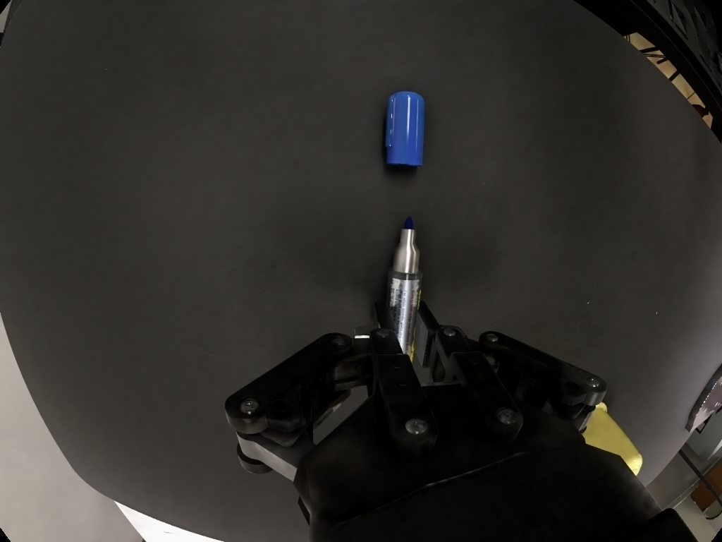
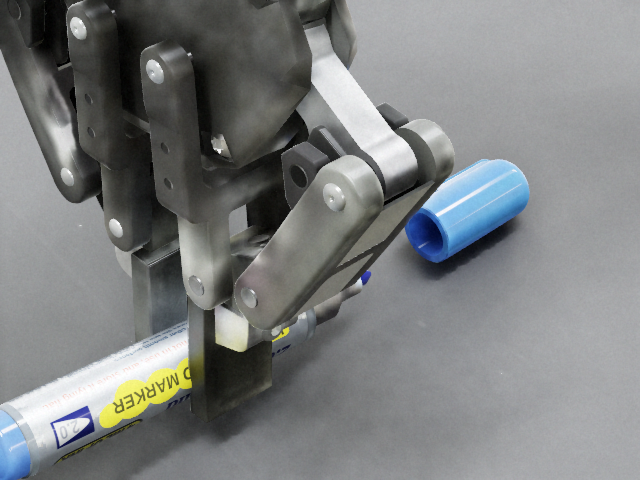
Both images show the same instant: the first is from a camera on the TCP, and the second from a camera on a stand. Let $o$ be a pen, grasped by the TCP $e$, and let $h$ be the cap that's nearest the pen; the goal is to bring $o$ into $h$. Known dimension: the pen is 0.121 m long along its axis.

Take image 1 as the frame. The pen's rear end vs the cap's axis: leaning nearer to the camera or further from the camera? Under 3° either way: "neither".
Nearer
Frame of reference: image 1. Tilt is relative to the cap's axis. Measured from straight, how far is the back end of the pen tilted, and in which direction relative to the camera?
6°, toward the camera
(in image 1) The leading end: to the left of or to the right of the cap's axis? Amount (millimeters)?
Right, 4.2 mm
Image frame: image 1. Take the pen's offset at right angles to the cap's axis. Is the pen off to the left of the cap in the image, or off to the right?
It's off to the right.
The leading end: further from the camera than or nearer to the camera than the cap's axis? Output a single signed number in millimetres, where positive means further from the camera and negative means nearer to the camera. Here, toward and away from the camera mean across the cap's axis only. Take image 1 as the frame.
-1.6
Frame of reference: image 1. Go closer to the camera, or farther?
Farther.
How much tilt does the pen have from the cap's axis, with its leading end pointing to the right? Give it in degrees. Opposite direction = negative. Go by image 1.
0
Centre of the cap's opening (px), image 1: (404, 164)
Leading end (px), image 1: (409, 216)
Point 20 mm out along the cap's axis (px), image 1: (401, 204)
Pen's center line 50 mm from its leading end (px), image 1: (401, 311)
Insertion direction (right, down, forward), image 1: [0.04, -0.95, -0.32]
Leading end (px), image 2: (370, 273)
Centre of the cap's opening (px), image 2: (425, 234)
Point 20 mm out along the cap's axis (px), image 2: (374, 265)
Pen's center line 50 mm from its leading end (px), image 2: (226, 340)
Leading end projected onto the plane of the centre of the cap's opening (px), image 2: (435, 233)
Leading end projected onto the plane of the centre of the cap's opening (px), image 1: (412, 165)
